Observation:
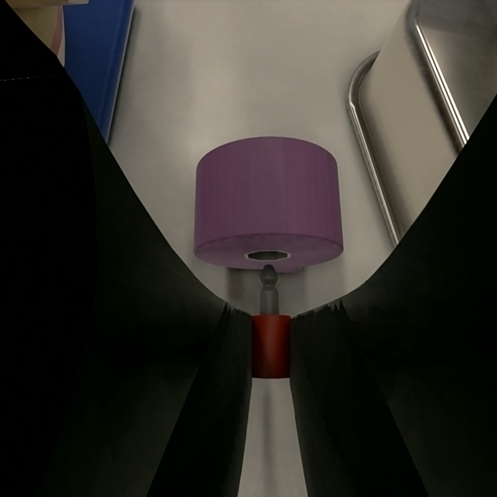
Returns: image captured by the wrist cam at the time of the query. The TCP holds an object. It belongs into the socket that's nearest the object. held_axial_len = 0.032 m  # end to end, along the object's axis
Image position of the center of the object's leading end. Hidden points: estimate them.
(268, 265)

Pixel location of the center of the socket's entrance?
(267, 255)

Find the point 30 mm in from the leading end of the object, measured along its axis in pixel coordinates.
(270, 371)

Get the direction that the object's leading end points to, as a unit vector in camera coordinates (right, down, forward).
[0.00, -0.96, 0.27]

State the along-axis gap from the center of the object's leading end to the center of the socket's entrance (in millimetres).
3.8 mm

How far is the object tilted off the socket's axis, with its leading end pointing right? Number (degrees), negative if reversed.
0

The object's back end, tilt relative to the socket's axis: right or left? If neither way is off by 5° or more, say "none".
none

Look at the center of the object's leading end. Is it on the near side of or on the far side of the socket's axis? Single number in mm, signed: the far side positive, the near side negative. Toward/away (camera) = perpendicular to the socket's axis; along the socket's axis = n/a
-4.3

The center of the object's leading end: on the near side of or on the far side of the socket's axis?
Near side

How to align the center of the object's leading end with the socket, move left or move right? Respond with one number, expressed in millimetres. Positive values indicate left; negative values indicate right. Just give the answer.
0.2

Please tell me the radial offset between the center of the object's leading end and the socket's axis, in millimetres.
4.3 mm
